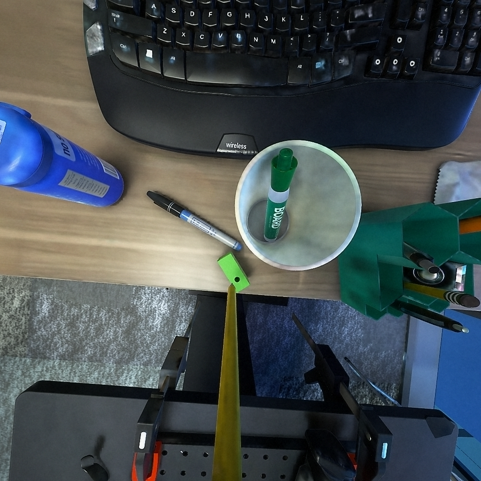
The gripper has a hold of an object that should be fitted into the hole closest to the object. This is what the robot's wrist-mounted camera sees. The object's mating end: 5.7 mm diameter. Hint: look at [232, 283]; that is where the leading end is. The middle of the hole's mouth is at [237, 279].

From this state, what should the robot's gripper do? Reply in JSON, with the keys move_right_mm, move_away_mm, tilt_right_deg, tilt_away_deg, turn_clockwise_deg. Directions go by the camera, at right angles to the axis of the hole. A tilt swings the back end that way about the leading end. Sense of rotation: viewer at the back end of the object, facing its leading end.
{"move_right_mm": 5.8, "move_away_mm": 0.1, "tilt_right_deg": 0, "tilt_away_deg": -4, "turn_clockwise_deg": 0}
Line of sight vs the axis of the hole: 15.2°
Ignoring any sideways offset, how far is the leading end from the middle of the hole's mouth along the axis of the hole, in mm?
Can't tell exactly at this size: probably 6 to 26 mm. A closer look would settle it.
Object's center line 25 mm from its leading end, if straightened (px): [231, 290]
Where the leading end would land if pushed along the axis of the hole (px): [232, 279]
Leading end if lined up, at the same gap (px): [237, 283]
